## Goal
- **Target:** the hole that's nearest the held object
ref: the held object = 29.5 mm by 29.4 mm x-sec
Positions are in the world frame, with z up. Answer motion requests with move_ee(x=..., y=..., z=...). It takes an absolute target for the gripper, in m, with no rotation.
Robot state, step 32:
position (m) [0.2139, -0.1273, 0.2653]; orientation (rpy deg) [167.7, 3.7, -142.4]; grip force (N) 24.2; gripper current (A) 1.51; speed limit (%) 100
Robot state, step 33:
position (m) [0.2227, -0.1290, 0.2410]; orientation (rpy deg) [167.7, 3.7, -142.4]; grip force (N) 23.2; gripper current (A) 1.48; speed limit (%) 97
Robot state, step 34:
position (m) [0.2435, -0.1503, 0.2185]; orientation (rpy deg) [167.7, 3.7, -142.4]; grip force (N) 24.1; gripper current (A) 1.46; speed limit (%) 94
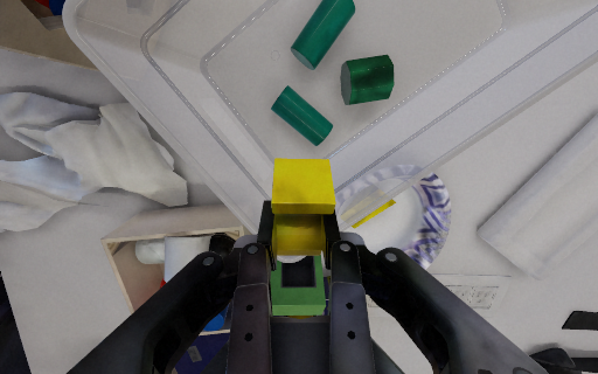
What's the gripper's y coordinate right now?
-0.1503 m

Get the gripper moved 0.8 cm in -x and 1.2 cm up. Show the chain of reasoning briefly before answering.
Now at [0.2435, -0.1503, 0.2185]
Move by [-0.0080, 0.0000, 0.0120]
x: 0.2435 - 0.0080 = 0.2355
y: -0.1503 + 0.0000 = -0.1503
z: 0.2185 + 0.0120 = 0.2305
Answer: move_ee(x=0.2355, y=-0.1503, z=0.2305)

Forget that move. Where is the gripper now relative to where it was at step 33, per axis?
[0.0208, -0.0213, -0.0225]
